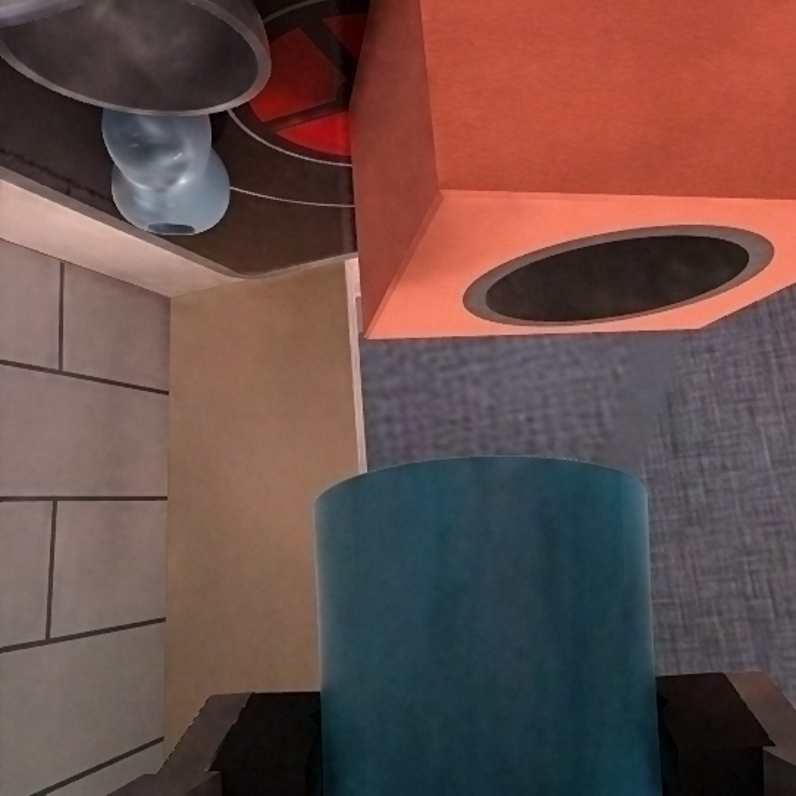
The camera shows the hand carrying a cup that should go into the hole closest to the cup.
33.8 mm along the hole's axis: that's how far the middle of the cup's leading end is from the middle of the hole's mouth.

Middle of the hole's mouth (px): [613, 285]
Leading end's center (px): [479, 505]
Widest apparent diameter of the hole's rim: 267 px
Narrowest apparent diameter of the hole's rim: 75 px
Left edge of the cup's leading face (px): [322, 517]
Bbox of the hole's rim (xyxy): [484, 235, 748, 321]
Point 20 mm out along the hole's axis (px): [631, 402]
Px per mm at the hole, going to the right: 6.0
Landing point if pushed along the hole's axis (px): [454, 261]
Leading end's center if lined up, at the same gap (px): [645, 489]

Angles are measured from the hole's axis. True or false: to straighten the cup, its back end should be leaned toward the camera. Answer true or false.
false

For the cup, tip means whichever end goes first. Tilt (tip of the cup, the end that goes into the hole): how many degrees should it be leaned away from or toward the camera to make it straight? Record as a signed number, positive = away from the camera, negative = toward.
-14°

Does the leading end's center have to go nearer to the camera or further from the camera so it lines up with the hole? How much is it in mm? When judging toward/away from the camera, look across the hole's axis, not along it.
Further, 23 mm

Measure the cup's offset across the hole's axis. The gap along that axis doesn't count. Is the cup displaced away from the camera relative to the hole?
No

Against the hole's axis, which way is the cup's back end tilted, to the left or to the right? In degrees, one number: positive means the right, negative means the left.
-2

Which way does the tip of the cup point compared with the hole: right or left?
Right
